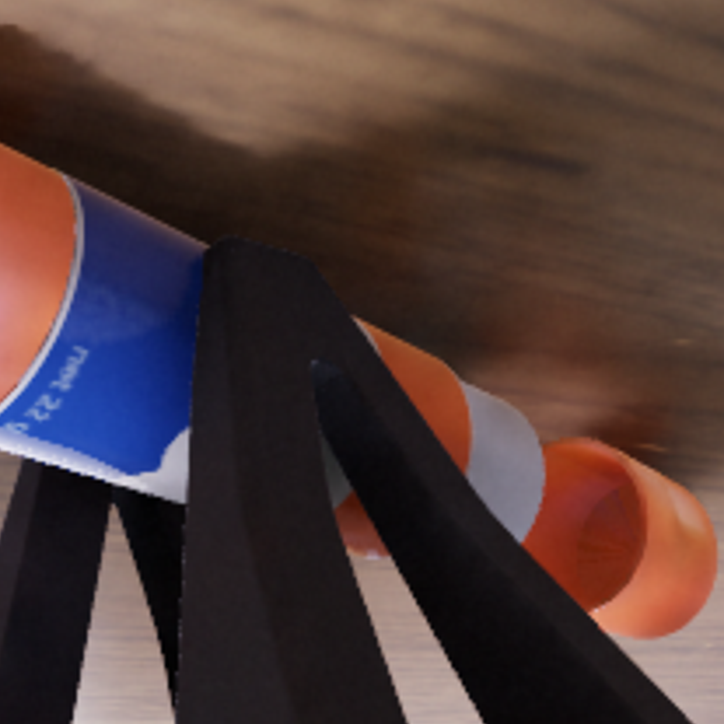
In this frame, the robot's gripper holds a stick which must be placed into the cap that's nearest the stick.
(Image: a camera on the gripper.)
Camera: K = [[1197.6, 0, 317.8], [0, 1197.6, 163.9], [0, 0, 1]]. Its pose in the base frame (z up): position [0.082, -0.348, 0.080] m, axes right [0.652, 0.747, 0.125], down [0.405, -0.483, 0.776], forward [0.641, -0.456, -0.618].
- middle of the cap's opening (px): (567, 524)
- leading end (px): (469, 482)
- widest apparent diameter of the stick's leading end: 180 px
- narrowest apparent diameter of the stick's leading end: 141 px
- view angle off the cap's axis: 32.6°
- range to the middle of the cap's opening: 19.6 cm
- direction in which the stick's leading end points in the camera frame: [0.66, 0.40, 0.63]
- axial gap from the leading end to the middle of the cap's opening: 29 mm
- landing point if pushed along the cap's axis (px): (577, 527)
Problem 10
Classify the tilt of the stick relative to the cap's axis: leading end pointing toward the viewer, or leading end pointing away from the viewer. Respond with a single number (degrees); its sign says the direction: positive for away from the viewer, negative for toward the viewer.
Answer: -0.7
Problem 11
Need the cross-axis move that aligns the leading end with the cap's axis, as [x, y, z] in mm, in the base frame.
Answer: [0.0, -1.5, -1.1]
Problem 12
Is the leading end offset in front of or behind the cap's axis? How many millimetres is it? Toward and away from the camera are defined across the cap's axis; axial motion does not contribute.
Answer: in front, 2 mm
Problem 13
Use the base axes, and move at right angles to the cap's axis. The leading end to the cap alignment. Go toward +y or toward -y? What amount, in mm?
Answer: -y, 1 mm
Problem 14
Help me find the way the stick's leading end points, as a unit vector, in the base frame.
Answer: [1.00, 0.02, 0.00]
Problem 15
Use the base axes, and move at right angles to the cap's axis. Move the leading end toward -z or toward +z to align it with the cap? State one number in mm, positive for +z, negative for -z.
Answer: -1
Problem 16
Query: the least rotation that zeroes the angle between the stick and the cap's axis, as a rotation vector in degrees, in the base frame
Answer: [0, 0, -1]
